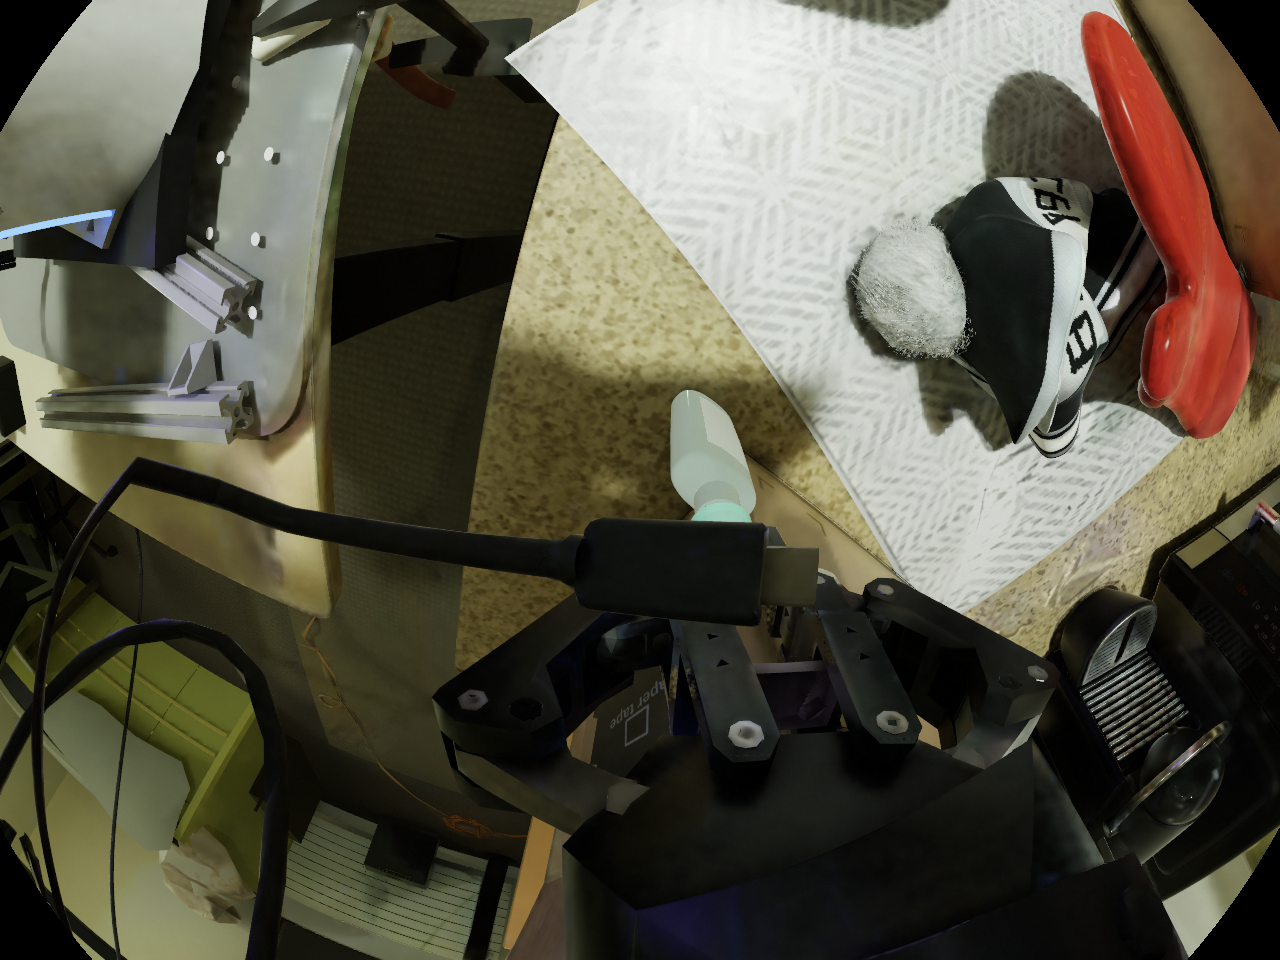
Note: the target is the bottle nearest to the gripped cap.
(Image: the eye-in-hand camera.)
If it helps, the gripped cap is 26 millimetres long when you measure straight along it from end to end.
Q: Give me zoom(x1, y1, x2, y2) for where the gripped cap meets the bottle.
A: zoom(680, 500, 780, 600)
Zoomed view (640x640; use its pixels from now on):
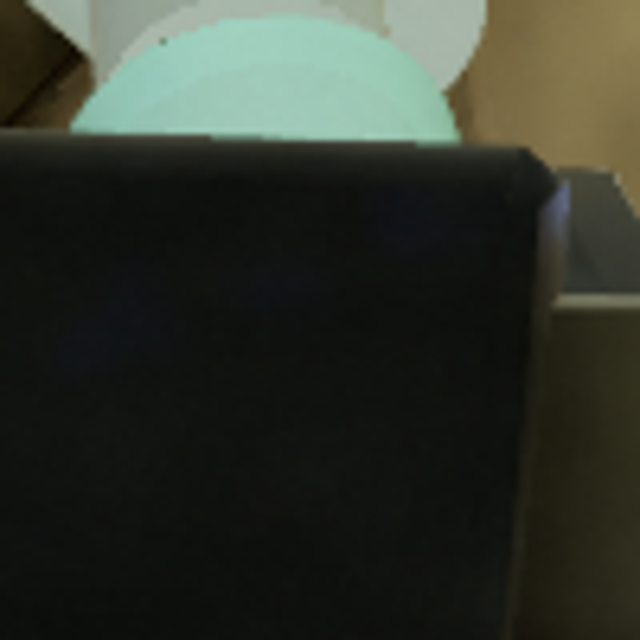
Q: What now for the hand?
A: Tilt the gripped cap's tail end 9° toward the camera, pivoting on its leading end. Then push it straight on.
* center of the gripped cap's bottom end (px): (258, 165)
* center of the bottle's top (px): (251, 123)
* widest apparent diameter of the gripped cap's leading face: 399 px
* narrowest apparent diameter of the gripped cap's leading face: 290 px
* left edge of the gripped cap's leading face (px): (59, 197)
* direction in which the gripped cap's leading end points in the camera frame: [0.01, -0.61, 0.80]
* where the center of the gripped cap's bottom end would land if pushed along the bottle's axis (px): (252, 126)
